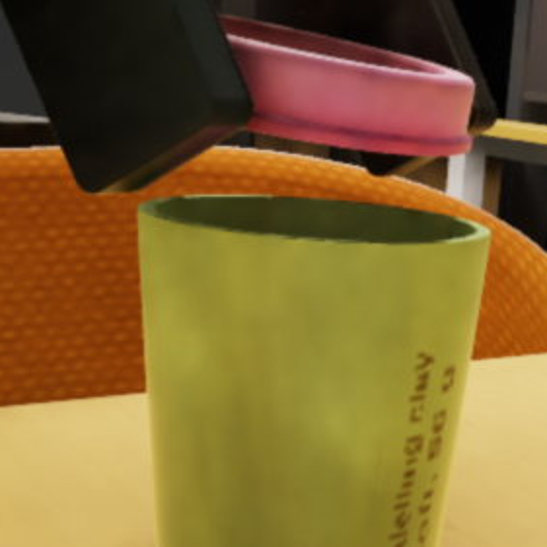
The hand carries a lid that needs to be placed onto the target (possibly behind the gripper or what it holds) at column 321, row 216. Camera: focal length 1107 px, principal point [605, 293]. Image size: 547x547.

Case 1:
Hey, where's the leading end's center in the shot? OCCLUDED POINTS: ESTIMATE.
[287, 111]
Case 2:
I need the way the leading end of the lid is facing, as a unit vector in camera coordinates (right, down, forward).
[-0.22, 0.95, 0.22]
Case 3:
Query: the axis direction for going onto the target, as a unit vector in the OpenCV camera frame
[-0.10, 0.98, 0.17]
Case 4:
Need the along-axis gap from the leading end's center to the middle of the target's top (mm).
13.1 mm
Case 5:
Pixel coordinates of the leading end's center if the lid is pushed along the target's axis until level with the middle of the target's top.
[282, 209]
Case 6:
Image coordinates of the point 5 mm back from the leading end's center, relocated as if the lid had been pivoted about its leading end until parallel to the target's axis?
[289, 72]
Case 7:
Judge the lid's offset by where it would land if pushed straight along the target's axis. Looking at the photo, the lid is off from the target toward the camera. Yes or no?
No
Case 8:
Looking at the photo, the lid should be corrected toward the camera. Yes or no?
Yes
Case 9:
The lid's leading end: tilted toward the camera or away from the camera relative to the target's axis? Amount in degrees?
Away, 5.1°
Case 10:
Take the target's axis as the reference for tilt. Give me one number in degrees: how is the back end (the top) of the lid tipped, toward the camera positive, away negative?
+5.1°
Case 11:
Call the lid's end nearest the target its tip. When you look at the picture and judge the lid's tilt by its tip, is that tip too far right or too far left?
The tip is too far left.
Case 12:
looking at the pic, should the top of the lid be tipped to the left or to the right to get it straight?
left
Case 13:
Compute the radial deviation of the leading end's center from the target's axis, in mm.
6.8 mm
